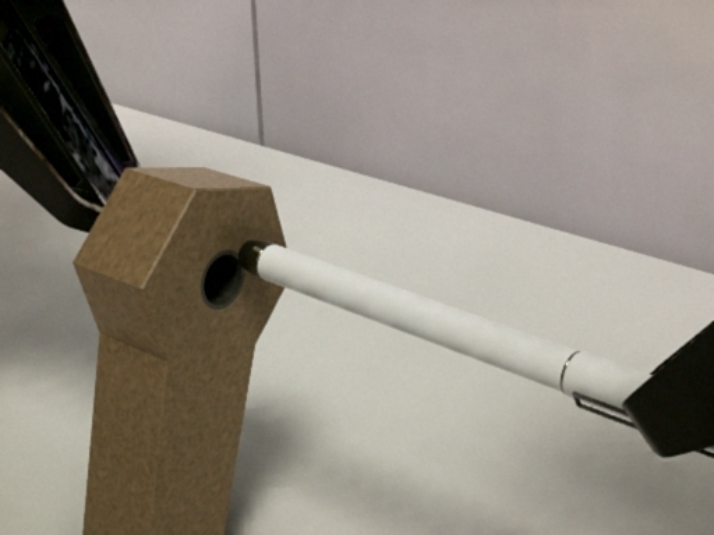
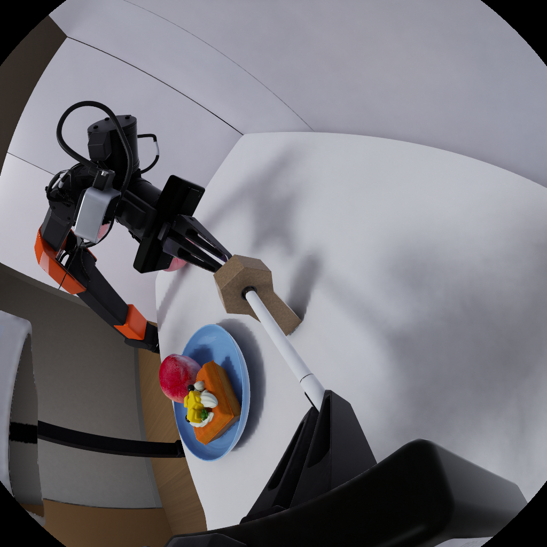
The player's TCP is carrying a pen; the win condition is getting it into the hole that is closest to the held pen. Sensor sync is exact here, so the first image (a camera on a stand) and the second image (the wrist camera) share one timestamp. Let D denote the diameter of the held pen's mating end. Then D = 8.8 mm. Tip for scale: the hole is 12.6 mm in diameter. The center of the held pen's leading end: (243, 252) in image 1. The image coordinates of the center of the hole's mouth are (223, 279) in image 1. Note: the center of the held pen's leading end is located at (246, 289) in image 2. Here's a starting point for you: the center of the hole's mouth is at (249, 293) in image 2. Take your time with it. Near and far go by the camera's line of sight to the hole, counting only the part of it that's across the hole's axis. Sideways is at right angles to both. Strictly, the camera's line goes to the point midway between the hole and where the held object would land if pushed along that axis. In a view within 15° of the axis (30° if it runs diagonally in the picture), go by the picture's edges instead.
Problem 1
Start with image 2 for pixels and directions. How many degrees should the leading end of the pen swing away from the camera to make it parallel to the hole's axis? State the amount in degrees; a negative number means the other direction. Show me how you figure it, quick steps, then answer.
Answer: Leading end at (246, 289)
50 mm back along its center line: (274, 330)
If it were straight, that would be at (274, 329)
The difference has a component of 1.0 px farther from the camera
At about 0.97 px/mm, that's 1.0 / 0.97 = 1.0 mm
Its tail end leans asin(1.0 / 50) = 1° that way, so its leading end points closer to the camera
=> +1

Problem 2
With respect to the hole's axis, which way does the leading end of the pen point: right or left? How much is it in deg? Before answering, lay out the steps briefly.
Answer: Leading end at (246, 289)
50 mm back along its center line: (274, 330)
If it were straight, that would be at (274, 329)
The difference has a component of 0.9 px left
At about 1.55 px/mm, that's 0.9 / 1.55 = 0.6 mm
Its tail end leans asin(0.6 / 50) = 1° that way, so its leading end points right
=> right, 1°

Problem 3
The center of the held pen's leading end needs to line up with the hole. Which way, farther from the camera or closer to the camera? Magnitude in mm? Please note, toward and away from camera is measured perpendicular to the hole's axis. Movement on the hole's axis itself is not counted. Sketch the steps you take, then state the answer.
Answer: Image 2: leading end at (246, 289), hole at (249, 293)
Image 1: leading end at (243, 252), hole at (223, 279)
Let g be the gap along the axis, d the offset away from image 2's camera, and s the offset to the right in image 2
s ≈ 0.3 mm
In image 2 it looks -3.8 mm out along the axis: 0.64 g + 0.76 d = -3.8
In image 1 it looks -7.8 mm across the axis (down is positive): 0.99 d - 0.1 s = -7.8
Solving: g = 3.4 mm, d = -7.8 mm
=> farther, 7.8 mm

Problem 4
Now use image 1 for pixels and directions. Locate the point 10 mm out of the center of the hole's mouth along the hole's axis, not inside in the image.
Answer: (253, 290)

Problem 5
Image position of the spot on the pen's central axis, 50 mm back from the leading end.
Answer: (407, 312)

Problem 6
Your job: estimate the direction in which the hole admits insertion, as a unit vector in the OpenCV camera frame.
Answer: [-0.77, -0.25, 0.59]

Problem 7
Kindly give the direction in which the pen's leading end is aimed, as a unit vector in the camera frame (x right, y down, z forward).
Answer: [-0.76, -0.27, 0.60]

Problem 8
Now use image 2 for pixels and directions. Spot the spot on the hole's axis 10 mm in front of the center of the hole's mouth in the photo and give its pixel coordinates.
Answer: (253, 299)

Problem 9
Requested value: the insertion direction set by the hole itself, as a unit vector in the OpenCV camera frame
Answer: [-0.44, -0.47, 0.77]

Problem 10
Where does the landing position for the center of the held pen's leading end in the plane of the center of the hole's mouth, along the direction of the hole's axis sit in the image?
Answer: (245, 286)

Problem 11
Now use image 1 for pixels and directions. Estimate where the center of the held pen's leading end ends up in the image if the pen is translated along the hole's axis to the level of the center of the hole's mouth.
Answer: (233, 248)

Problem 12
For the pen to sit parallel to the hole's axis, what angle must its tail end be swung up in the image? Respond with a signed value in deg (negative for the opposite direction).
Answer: +1
